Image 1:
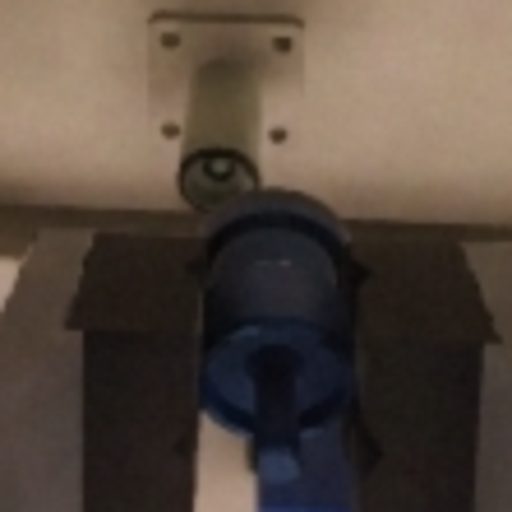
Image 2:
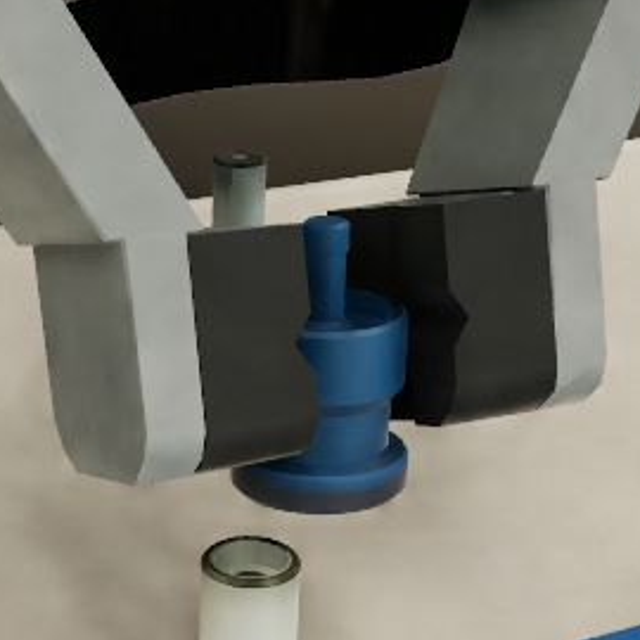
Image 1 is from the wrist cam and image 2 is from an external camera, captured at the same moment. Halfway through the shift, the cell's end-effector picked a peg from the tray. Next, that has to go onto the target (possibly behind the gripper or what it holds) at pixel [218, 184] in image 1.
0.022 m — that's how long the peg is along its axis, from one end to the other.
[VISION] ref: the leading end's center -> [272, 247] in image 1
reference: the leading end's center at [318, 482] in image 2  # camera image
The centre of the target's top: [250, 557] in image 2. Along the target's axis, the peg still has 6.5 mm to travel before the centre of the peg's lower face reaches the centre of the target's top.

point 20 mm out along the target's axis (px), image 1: [205, 362]
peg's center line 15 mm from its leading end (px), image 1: [275, 384]
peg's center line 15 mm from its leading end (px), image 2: [322, 307]
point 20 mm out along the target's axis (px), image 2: [257, 334]
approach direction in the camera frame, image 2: [-0.01, 0.89, 0.45]
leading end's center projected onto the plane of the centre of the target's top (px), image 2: [314, 551]
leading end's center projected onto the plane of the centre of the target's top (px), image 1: [272, 196]
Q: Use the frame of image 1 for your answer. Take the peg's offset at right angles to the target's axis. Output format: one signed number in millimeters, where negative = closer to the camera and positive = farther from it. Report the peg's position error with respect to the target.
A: 1.3
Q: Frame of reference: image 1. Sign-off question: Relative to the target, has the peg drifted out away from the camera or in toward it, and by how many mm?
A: Out away from the camera, 1.3 mm
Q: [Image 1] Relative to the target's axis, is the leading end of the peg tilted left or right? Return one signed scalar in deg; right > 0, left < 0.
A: -0.9
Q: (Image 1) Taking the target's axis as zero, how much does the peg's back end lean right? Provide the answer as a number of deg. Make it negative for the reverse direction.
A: 0.9
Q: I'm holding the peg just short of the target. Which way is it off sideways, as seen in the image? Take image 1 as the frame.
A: Right.
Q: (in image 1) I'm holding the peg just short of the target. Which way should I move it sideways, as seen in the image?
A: Left.
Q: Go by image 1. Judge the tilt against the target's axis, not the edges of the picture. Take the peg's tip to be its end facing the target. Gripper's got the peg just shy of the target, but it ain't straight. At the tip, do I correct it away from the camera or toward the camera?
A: Toward
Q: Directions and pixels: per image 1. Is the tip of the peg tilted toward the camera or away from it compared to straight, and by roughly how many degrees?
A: Away from the camera, 4.1°
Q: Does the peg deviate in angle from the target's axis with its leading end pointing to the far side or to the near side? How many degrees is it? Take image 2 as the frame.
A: 4.0° to the near side
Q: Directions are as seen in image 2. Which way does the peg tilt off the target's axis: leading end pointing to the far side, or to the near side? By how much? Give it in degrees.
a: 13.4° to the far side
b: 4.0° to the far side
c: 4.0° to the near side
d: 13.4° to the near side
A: c
